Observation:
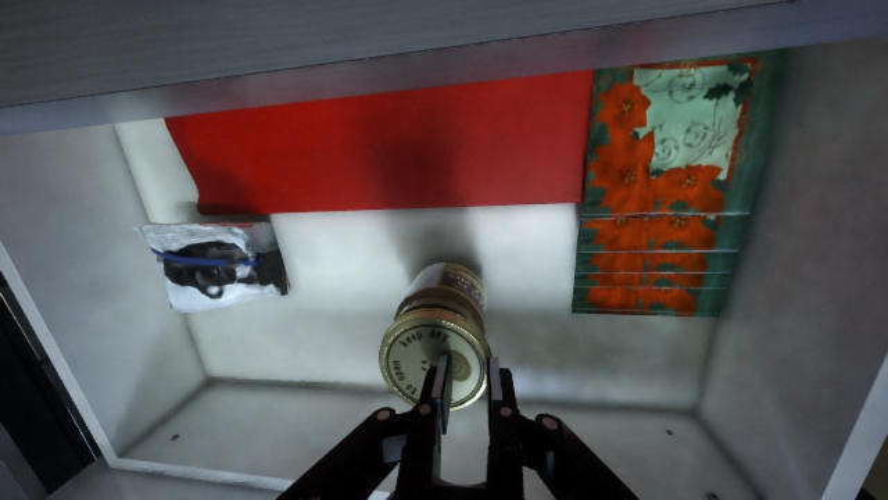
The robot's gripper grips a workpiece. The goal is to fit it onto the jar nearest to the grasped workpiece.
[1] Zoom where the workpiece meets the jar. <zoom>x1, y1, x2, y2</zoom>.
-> <zoom>350, 260, 530, 440</zoom>
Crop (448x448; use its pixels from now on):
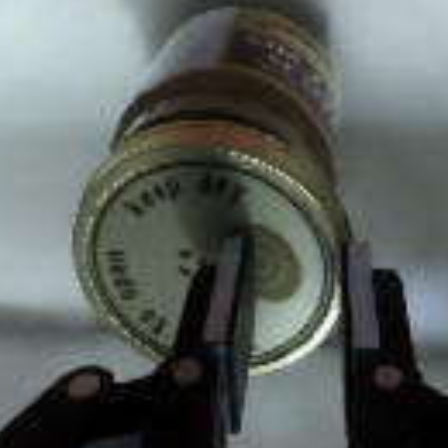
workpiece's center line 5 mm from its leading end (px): [209, 257]
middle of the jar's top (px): [210, 209]
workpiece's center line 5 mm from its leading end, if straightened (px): [209, 257]
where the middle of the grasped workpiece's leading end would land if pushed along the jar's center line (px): [226, 193]
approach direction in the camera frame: [0.15, -0.30, 0.94]
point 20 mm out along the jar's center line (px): [197, 254]
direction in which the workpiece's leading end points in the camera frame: [0.14, -0.29, 0.95]
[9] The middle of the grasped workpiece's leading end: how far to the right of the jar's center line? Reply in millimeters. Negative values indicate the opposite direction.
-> 3.3
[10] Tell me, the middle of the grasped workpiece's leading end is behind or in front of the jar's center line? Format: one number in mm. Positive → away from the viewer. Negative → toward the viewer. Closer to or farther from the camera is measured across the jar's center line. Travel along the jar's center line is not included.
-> -6.9
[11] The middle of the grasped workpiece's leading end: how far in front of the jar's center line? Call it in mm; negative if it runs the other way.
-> 6.9
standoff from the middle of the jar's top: 22.8 mm
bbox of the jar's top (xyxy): [104, 108, 323, 302]
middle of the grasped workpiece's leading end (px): [213, 244]
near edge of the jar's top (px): [237, 113]
